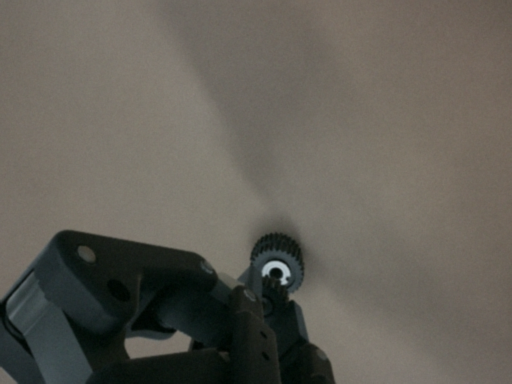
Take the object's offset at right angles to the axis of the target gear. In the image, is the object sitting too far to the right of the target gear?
No
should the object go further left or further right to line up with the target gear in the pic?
further right
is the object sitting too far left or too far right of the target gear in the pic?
too far left
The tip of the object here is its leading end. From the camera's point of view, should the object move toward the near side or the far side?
Toward the far side.
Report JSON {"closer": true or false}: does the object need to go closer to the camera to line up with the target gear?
{"closer": false}
